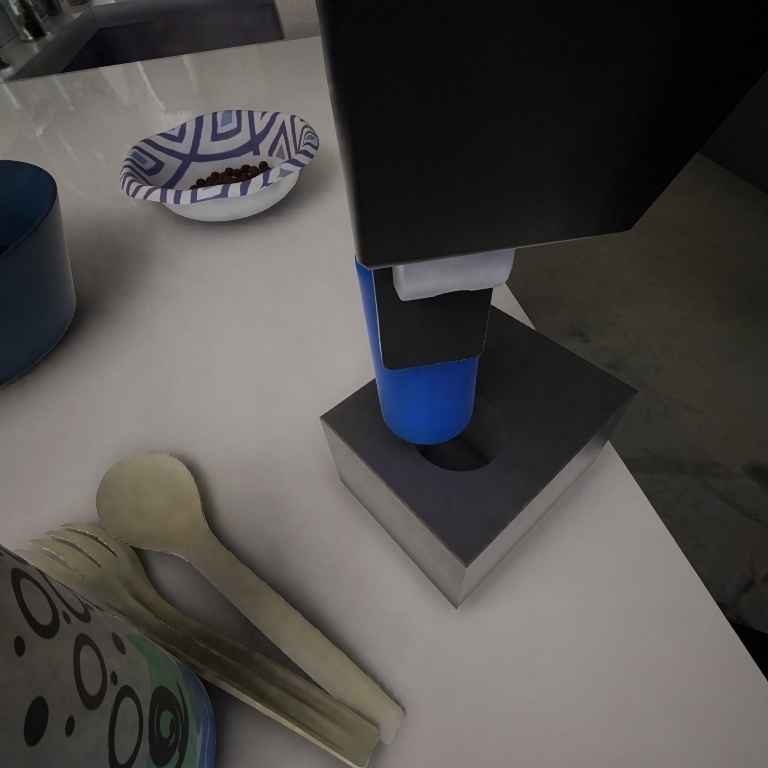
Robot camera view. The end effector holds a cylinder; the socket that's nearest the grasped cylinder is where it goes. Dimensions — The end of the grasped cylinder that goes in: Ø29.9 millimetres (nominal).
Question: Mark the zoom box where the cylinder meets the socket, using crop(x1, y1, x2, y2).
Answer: crop(290, 310, 550, 570)
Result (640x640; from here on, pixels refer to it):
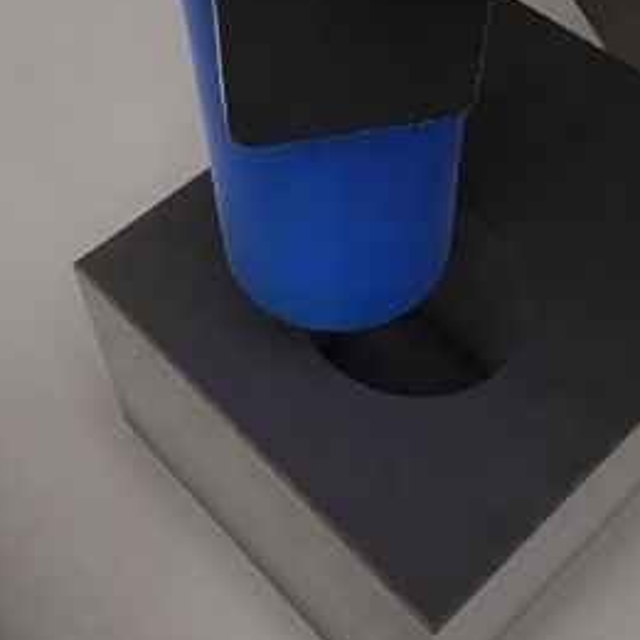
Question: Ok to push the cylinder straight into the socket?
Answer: Not yet. Shift the cylinder 10.3 mm right and 5.7 mm to the near side. Then slide it straight in.
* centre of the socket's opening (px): [412, 292]
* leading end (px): [336, 236]
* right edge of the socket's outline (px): [531, 299]
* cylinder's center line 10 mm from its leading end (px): [334, 189]
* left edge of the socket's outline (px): [295, 284]
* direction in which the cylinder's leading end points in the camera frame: [0.10, 0.63, 0.77]
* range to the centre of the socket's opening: 14.2 cm
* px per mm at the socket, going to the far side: 6.4
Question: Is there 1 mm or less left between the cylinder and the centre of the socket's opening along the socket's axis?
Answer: no
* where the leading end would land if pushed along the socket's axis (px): [336, 252]
